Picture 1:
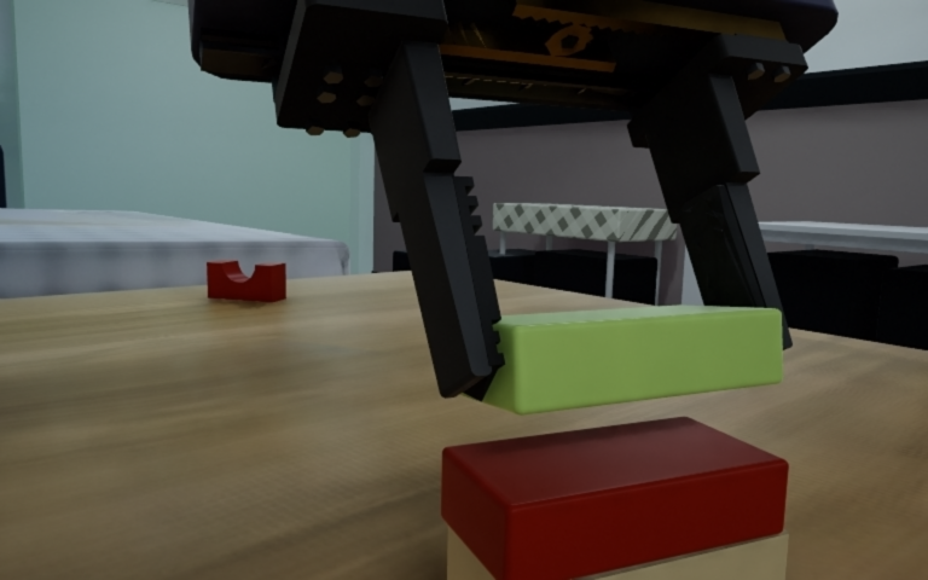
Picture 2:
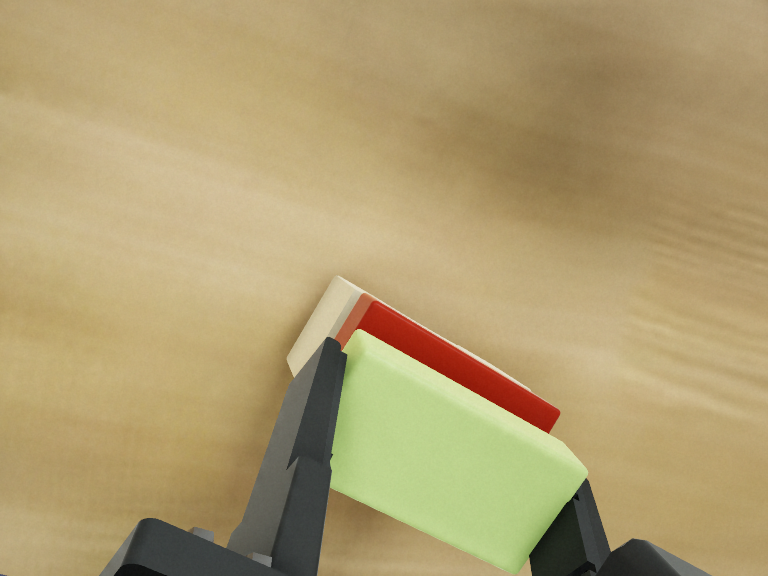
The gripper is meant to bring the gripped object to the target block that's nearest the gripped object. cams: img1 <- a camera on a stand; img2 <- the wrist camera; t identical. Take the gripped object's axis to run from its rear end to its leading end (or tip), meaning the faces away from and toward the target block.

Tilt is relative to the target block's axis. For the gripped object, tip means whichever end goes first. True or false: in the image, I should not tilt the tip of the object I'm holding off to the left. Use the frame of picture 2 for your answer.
False
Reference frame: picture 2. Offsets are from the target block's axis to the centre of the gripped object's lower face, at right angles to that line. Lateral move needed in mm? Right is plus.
6.6 mm
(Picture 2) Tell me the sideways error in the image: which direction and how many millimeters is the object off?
Left, 6.6 mm
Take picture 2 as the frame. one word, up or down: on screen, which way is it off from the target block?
down
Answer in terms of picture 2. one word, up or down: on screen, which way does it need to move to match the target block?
up
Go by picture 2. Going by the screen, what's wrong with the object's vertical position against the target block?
It's low
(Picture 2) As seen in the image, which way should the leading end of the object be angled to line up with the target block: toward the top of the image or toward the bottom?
bottom
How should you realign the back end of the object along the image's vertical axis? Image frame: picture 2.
Tilt it up
